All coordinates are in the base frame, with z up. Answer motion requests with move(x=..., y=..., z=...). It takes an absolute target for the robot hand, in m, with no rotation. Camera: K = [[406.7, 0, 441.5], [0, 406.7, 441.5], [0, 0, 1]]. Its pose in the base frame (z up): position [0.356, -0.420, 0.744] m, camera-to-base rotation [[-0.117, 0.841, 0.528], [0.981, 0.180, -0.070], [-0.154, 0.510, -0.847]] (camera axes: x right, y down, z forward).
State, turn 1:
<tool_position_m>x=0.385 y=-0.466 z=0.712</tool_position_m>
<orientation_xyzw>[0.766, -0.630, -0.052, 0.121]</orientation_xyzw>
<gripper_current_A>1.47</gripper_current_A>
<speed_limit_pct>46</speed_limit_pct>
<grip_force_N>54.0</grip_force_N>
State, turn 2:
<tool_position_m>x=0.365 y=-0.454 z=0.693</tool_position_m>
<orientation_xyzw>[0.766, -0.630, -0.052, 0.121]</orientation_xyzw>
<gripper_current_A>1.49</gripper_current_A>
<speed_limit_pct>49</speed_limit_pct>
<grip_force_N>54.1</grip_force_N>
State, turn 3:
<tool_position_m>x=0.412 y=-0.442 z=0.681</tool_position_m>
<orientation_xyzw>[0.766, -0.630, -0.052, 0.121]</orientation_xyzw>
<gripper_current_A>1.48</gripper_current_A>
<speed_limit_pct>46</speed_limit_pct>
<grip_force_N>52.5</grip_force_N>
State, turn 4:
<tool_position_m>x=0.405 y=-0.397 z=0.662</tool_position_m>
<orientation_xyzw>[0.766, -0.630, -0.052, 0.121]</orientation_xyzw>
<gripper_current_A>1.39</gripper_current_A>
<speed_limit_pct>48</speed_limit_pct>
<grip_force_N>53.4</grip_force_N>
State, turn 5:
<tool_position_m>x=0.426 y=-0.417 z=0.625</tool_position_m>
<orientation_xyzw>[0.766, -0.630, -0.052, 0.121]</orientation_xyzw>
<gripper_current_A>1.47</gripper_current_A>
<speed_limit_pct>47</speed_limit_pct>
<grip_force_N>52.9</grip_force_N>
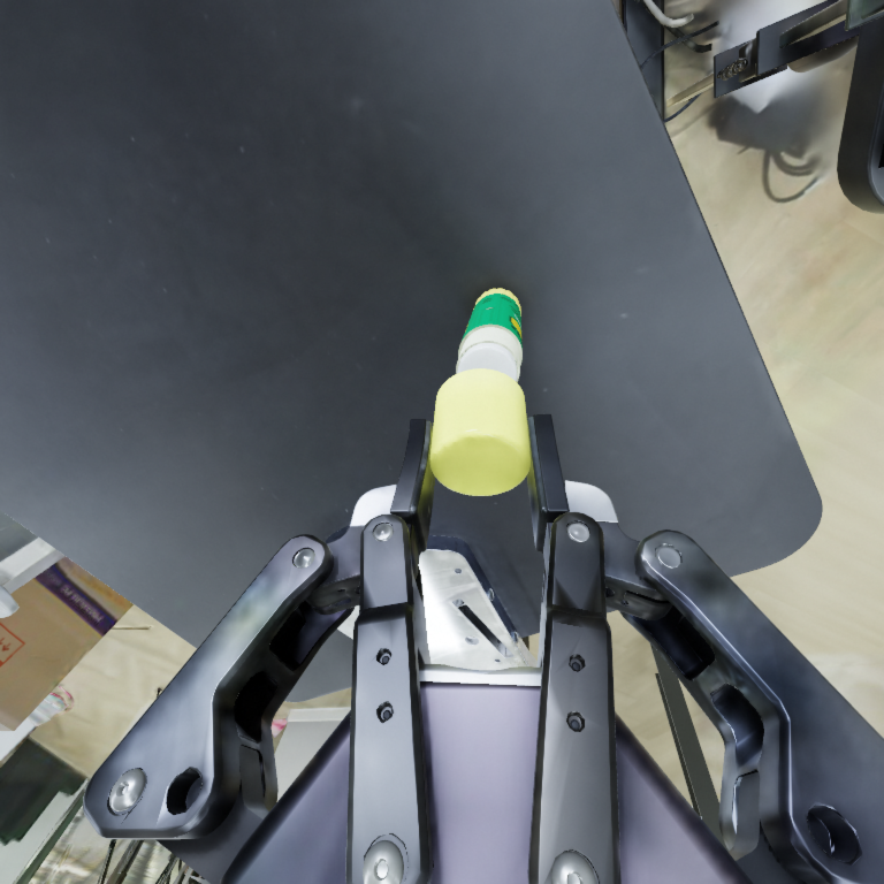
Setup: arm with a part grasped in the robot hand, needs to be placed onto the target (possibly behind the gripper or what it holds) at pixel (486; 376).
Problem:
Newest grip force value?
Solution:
52.9 N
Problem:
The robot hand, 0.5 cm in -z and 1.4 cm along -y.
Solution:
move(x=0.426, y=-0.431, z=0.620)
